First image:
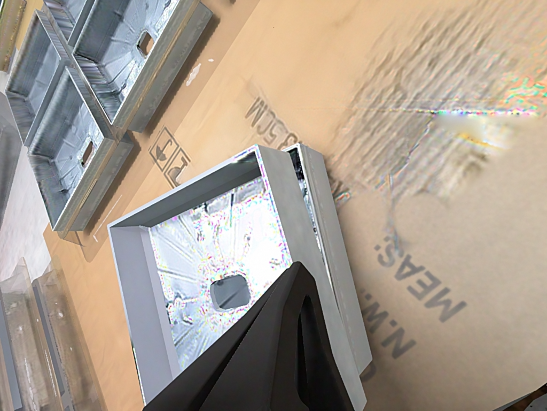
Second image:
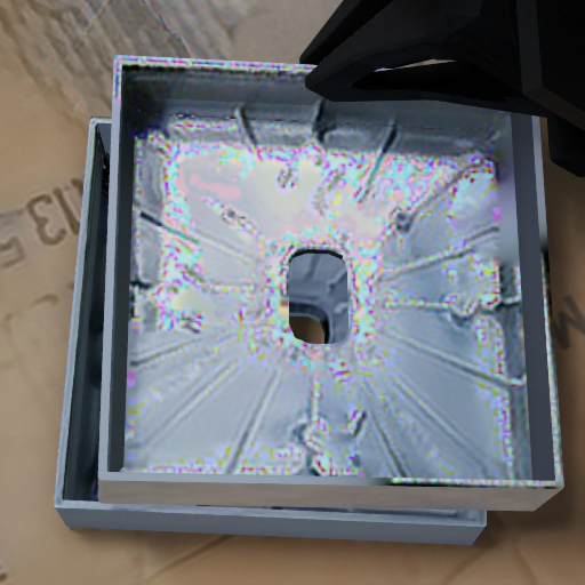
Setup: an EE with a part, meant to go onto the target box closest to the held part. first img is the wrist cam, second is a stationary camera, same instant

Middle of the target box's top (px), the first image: [235, 272]
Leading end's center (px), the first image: [232, 292]
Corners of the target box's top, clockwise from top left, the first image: [160, 203], [300, 141], [356, 382], [182, 379]
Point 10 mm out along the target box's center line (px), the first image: [225, 273]
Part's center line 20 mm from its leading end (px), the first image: [210, 300]
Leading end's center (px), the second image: [317, 300]
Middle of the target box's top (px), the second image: [279, 312]
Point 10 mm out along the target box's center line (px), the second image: [280, 301]
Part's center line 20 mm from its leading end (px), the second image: [325, 277]
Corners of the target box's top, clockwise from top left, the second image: [89, 114], [486, 133], [487, 528], [51, 508]
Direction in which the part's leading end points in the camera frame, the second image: [-0.10, 0.34, 0.94]
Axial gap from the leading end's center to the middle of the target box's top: 8.1 mm
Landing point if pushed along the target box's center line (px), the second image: [316, 308]
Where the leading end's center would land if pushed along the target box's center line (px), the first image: [240, 289]

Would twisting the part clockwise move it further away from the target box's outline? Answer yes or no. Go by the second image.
No

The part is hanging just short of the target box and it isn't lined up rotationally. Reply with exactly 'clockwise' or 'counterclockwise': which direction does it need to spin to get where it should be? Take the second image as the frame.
clockwise

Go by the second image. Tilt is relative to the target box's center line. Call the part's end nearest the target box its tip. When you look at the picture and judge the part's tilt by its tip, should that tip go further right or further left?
The tip should go further right.

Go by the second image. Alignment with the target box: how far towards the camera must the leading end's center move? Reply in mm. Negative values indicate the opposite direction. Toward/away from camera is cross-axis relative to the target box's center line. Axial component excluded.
2.3

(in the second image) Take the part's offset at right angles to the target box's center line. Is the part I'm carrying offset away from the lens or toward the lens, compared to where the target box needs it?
It's offset away from the lens.

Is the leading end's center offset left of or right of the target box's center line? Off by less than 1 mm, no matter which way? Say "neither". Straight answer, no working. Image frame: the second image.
Right

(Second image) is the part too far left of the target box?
no

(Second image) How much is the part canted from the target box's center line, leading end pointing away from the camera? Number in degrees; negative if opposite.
-0.5
